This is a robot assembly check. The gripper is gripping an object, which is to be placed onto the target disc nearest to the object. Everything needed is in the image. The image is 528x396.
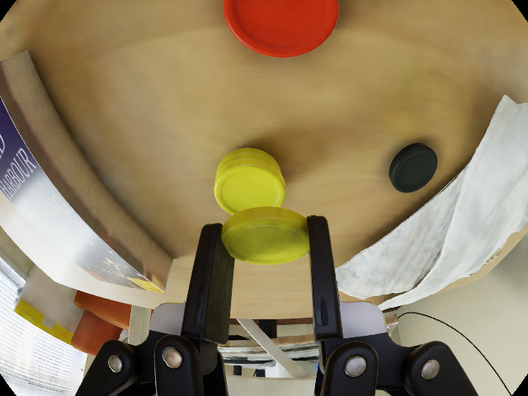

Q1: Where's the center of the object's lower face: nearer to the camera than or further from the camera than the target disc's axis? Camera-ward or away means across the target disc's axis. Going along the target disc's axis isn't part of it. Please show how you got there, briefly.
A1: Leading end at (267, 233), target disc at (249, 195)
Gap along the axis ≈ 22.9 mm
Pushed straight on, it lands at (266, 190)
Its miss has a component of 5.4 px nearer to the camera
Scale that way ≈ 1.75 px/mm
Offset = 5.4 / 1.75 = 3.1 mm
Answer: Nearer

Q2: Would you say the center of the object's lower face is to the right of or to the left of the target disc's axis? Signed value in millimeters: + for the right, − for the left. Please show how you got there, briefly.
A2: Leading end at (267, 233), target disc at (249, 195)
Gap along the axis ≈ 22.9 mm
Pushed straight on, it lands at (266, 190)
Its miss has a component of 16.9 px to the right
Scale that way ≈ 2.32 px/mm
Offset = 16.9 / 2.32 = 7.3 mm
Answer: 7.3

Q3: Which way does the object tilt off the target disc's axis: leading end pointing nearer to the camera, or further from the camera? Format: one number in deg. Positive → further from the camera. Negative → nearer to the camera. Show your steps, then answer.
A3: If it were straight, the object would be seen about 52° from end-on
It's seen about 58° from end-on
Its tail end leans 58 - 52 = 6° further from the camera, so its leading end points nearer to the camera
Answer: -6

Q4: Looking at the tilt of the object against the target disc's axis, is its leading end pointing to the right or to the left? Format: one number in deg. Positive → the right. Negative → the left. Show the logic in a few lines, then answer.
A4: Leading end at (267, 233)
10 mm back along its center line: (267, 258)
If it were straight, that would be at (267, 257)
The difference has a component of 0.1 px to the left
At about 3.07 px/mm, that's 0.1 / 3.07 = 0.0 mm
Its tail end leans asin(0.0 / 10) = 0° that way
Answer: 0
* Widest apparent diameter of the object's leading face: 90 px
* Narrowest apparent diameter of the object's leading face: 48 px
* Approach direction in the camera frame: [0.00, -0.67, 0.74]
